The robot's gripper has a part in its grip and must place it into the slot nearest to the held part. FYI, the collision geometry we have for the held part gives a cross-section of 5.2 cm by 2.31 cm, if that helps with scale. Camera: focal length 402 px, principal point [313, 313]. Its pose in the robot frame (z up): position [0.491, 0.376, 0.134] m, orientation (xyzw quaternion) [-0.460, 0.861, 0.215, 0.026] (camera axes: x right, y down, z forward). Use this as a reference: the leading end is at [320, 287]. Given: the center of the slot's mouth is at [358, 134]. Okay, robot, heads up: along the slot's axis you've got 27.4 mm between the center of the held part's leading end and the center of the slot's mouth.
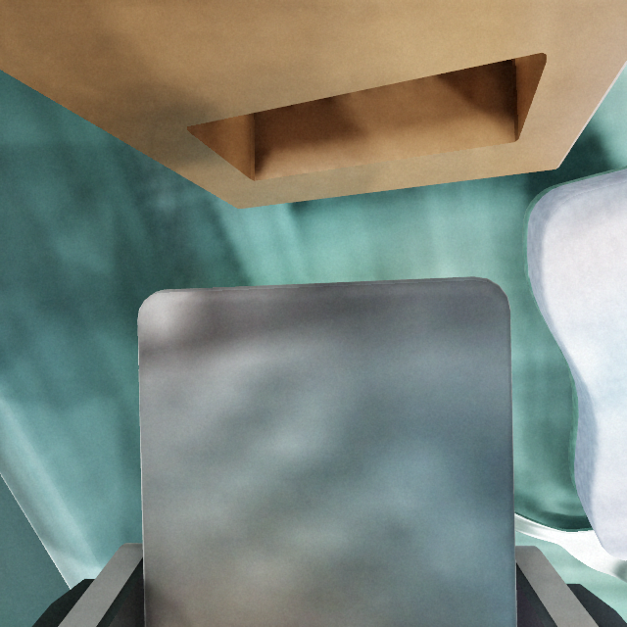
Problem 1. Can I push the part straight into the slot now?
Not yet. Swing the part's tail end 3° toward the viewer, pivoting on its leading end. Roll it 2° anticlockwise, as seen from its tail end. Move the part 7 mm to the right and 5 mm away from the viewer. Then slide it straight in.
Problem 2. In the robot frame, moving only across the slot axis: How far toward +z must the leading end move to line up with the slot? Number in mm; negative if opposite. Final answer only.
-6
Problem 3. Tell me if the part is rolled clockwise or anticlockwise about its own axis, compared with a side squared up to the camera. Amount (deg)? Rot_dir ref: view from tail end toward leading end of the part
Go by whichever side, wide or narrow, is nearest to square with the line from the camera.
Anticlockwise, 15°
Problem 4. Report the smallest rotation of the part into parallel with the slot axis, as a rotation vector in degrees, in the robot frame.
[1, 2, 0]
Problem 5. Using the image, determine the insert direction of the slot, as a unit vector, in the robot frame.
[0.80, -0.45, -0.39]
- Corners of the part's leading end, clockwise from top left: [139, 289], [503, 273], [480, 286], [217, 295]
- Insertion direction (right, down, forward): [-0.01, -1.00, 0.05]
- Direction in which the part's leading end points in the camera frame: [-0.02, -1.00, 0.00]
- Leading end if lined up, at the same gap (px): [361, 290]
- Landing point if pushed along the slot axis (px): [317, 121]
